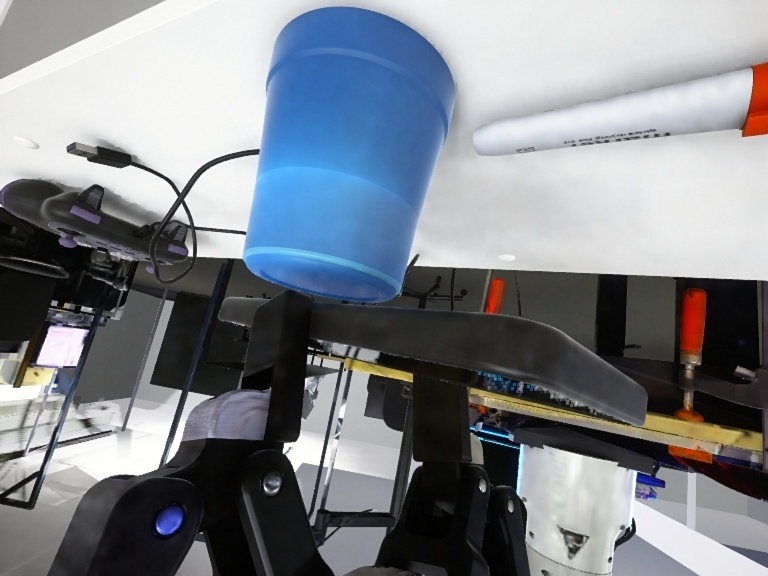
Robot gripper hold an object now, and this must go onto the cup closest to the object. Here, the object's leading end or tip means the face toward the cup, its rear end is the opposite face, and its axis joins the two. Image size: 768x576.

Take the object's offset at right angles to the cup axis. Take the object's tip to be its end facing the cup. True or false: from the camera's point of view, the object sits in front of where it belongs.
True
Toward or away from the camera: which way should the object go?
Away from the camera
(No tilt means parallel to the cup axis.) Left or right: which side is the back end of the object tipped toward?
Left
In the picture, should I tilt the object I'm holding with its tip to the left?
Yes
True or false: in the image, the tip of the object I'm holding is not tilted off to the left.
True
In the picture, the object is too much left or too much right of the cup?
Too much right
